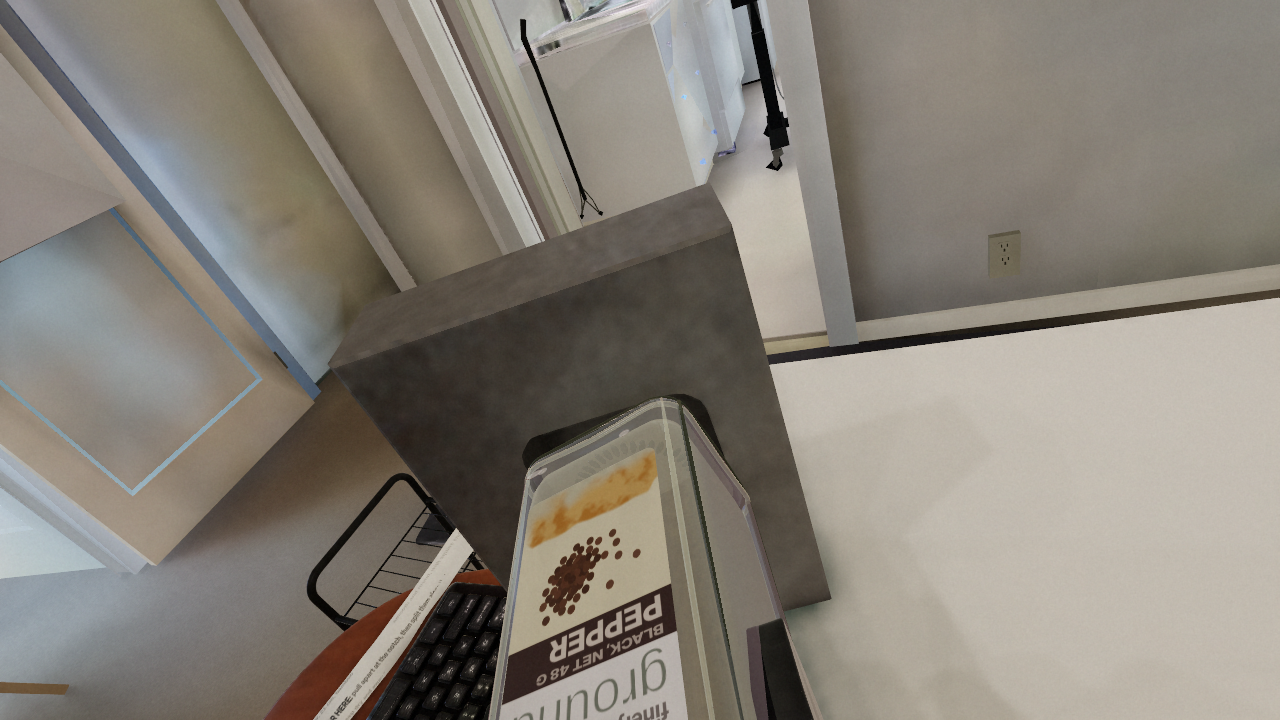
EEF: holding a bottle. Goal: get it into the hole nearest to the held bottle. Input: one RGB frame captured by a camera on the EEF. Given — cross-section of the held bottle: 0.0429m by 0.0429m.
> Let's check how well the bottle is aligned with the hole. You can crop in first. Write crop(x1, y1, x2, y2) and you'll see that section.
crop(280, 80, 920, 720)
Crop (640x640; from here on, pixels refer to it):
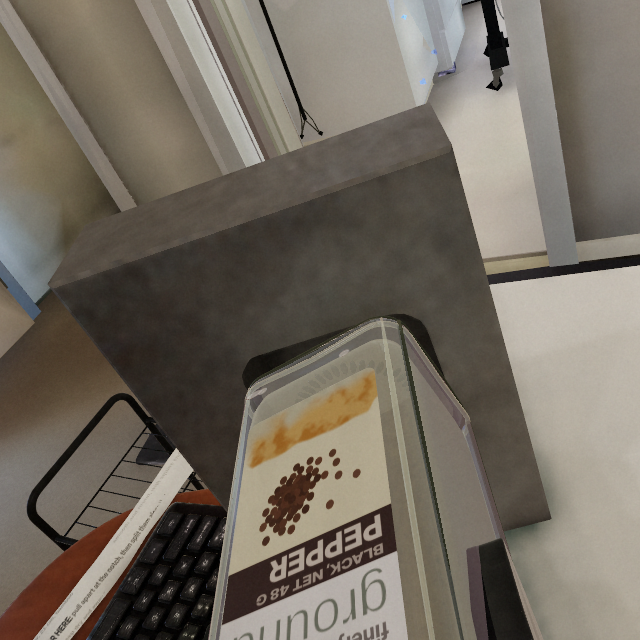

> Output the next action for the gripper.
Swing the bottle's tail end 3.3° to the far side, pivoting on its leading end. Roll it 12.0° clockwise, as seen from its tail end. Move the bottle 7.1 mm to the far side. Then slide it straight in.

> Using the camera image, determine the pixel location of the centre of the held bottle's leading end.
[359, 402]

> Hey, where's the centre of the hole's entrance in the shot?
[355, 401]

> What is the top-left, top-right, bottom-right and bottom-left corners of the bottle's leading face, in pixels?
[235, 384], [392, 301], [474, 420], [332, 486]

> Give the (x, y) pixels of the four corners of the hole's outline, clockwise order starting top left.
[230, 363], [418, 305], [465, 434], [304, 480]

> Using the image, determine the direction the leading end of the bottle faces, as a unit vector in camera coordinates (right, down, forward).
[-0.06, -0.51, 0.86]

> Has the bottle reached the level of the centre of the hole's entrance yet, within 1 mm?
no

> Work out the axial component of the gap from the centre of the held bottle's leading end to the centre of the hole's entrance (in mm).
7.6

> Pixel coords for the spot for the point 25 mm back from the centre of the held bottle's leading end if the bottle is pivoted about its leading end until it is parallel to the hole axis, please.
[367, 490]

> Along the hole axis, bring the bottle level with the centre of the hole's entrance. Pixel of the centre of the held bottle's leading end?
[357, 381]

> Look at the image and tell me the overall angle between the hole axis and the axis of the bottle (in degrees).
3.3
